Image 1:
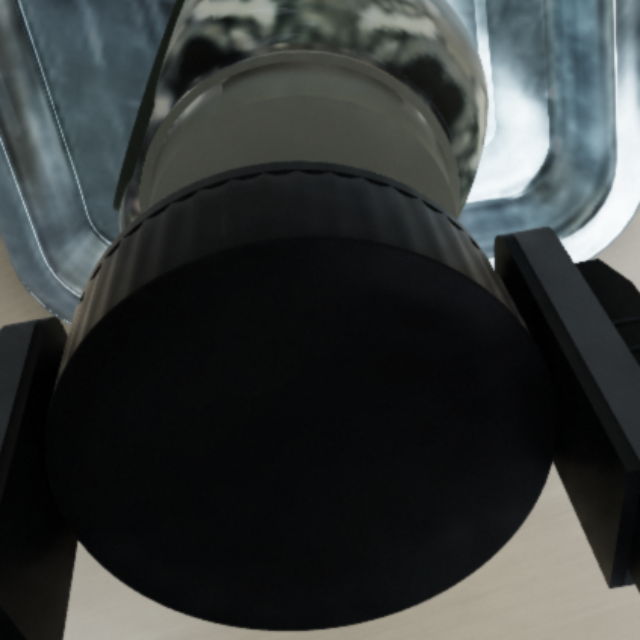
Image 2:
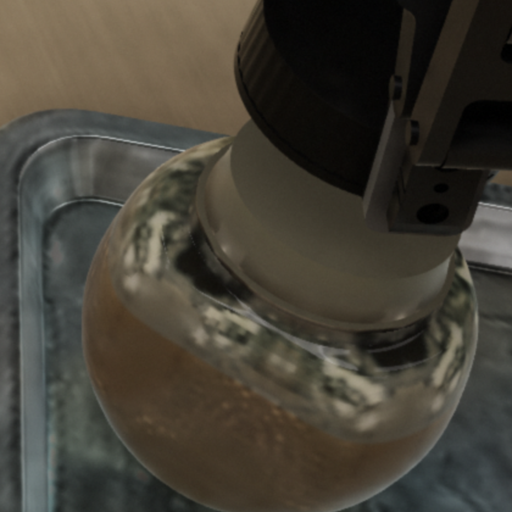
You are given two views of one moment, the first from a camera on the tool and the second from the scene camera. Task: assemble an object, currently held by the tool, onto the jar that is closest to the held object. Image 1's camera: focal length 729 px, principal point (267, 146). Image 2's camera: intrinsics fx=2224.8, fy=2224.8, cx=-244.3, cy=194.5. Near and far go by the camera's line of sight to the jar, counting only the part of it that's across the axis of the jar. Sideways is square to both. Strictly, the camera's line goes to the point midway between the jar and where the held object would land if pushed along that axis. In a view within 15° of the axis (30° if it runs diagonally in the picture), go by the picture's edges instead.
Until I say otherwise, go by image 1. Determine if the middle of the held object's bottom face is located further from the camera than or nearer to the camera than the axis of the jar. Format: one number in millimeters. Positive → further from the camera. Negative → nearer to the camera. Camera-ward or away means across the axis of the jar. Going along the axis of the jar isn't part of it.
4.1
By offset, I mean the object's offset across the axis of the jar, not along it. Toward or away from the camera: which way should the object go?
Toward the camera
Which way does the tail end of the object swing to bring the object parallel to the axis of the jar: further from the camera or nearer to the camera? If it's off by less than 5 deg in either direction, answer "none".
none
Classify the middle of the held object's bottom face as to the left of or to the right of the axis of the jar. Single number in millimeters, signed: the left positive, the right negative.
2.2
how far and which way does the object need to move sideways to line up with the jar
2.2 mm right
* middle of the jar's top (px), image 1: (301, 242)
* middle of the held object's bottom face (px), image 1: (291, 357)
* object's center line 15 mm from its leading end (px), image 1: (299, 433)
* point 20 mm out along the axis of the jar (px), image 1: (304, 309)
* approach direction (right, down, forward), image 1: [0.02, -0.39, 0.92]
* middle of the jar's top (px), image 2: (346, 187)
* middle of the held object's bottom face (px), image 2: (371, 95)
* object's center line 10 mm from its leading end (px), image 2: (388, 65)
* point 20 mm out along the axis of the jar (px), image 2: (379, 126)
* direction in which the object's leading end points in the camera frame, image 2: [-0.16, 0.64, 0.75]
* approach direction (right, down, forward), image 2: [-0.17, 0.68, 0.71]
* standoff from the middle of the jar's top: 26.1 mm
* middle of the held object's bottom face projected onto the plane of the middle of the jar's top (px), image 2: (329, 176)
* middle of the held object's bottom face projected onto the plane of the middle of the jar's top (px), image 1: (290, 262)
